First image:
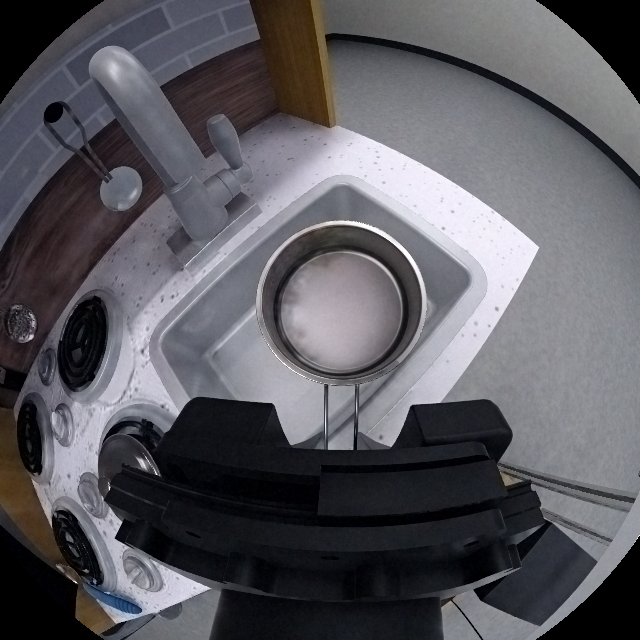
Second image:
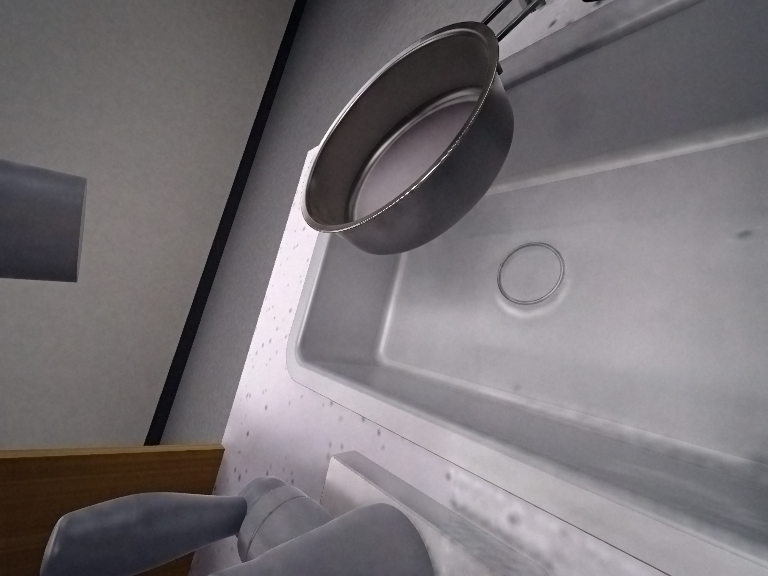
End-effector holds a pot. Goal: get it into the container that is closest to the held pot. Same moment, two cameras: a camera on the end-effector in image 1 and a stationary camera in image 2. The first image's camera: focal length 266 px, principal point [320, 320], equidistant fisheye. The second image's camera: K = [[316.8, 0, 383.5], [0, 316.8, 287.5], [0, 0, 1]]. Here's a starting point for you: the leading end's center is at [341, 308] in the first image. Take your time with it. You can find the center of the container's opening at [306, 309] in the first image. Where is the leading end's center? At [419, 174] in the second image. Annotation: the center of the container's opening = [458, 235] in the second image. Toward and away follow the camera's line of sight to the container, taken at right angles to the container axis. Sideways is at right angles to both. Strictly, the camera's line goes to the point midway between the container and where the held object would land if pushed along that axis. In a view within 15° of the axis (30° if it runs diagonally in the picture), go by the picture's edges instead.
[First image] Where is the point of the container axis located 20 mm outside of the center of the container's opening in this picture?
[300, 299]
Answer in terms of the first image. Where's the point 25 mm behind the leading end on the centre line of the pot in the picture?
[341, 298]
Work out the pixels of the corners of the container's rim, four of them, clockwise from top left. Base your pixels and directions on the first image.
[154, 342], [340, 179], [478, 276], [261, 496]
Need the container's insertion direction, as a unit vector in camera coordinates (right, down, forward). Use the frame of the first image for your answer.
[0.13, 0.32, 0.94]
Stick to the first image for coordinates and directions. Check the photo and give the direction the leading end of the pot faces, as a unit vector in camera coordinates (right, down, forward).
[0.07, 0.19, 0.98]
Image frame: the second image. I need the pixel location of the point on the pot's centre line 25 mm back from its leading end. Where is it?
[386, 135]
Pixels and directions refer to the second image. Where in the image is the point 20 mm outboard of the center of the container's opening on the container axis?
[432, 216]
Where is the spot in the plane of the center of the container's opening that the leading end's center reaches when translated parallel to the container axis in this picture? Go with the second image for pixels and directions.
[443, 194]
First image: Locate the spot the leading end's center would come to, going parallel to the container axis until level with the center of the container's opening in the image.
[342, 317]
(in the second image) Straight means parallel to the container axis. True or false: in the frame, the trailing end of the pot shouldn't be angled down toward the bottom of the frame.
False
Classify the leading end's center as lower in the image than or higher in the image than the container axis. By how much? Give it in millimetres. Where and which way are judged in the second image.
Higher, 11 mm
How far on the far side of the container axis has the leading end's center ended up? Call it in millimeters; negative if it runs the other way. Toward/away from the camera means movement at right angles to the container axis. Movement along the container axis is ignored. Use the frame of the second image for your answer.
26
